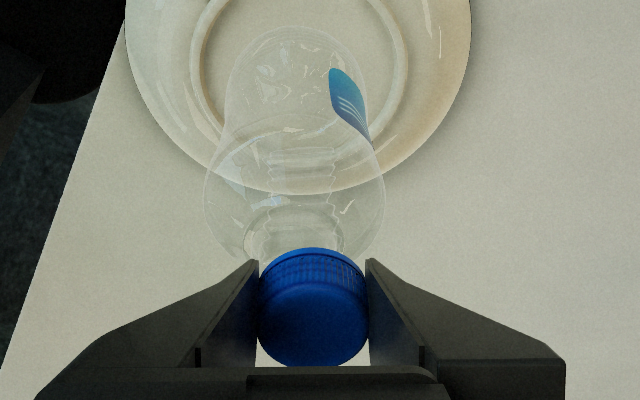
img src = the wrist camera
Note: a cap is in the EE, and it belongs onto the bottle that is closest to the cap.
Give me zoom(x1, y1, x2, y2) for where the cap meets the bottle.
zoom(190, 180, 410, 400)
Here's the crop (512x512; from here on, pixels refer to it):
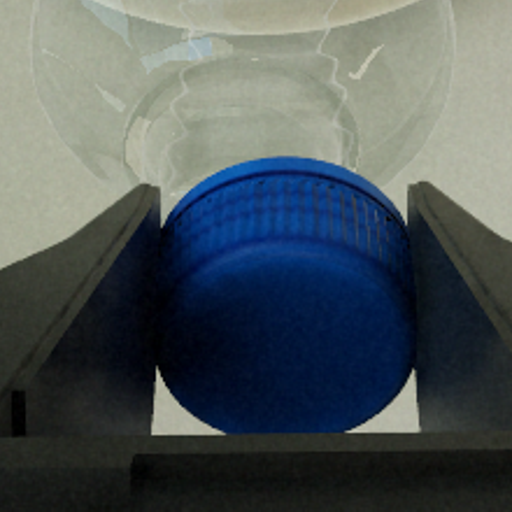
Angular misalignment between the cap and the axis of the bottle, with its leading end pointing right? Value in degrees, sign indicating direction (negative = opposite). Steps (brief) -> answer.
Leading end at (284, 260)
10 mm back along its center line: (285, 315)
If it were straight, that would be at (285, 319)
The difference has a component of 0.3 px right
At about 8.46 px/mm, that's 0.3 / 8.46 = 0.0 mm
Its tail end leans asin(0.0 / 10) = 0° that way
Answer: 0
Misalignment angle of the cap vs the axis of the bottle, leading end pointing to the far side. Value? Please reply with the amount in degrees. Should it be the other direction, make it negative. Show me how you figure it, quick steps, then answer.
If it were straight, the cap would be seen about 44° from end-on
It's seen about 39° from end-on
Its tail end leans 44 - 39 = 5° to the near side, so its leading end points to the far side
Answer: 5
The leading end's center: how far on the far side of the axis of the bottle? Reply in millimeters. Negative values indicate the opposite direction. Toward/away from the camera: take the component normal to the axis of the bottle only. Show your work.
Leading end at (284, 260), bottle at (240, 237)
Gap along the axis ≈ 4.2 mm
Pushed straight on, it lands at (283, 238)
Its miss has a component of 0.3 px to the far side
Scale that way ≈ 5.85 px/mm
Offset = 0.3 / 5.85 = 0.1 mm
Answer: 0.1
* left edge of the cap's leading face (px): (155, 261)
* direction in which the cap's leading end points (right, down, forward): [-0.03, -0.51, 0.86]
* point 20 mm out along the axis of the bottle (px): (237, 357)
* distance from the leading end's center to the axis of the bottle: 5.5 mm
